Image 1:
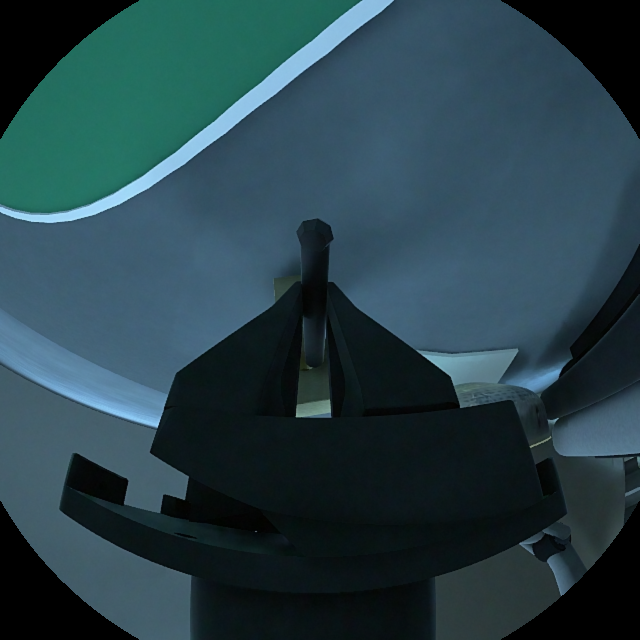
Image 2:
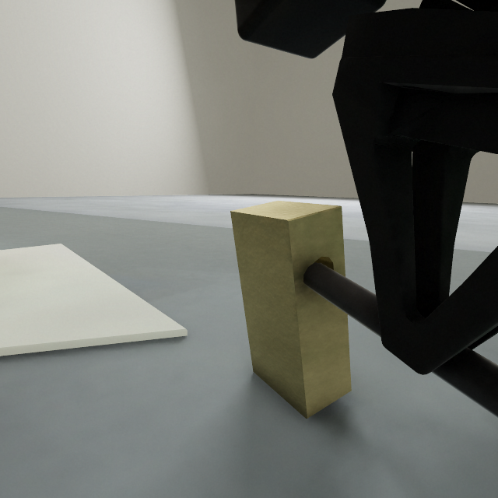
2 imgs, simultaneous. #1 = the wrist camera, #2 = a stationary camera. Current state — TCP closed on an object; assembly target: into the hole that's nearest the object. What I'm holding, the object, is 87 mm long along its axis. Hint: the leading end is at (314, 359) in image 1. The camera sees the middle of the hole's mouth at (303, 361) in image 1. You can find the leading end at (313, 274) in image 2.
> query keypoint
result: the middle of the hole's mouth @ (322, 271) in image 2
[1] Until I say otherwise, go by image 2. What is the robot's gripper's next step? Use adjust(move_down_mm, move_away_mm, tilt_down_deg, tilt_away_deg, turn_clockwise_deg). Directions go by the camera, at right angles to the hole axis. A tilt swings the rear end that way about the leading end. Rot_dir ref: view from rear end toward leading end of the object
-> adjust(-2.4, 5.6, -10, -5, 0)
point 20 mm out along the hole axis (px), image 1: (302, 346)
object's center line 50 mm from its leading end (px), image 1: (314, 296)
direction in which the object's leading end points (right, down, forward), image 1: [-0.02, 0.68, 0.74]
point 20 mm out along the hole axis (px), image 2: (360, 283)
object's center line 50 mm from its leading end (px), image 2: (427, 346)
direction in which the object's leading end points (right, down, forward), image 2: [-0.52, -0.36, 0.78]
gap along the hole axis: 1.4 mm
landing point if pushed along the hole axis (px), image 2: (311, 273)
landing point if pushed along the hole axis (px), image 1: (314, 360)
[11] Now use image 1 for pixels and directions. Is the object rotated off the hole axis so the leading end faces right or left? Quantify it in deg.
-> 0°
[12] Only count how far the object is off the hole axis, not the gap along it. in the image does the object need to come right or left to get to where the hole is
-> left
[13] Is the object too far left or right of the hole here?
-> right
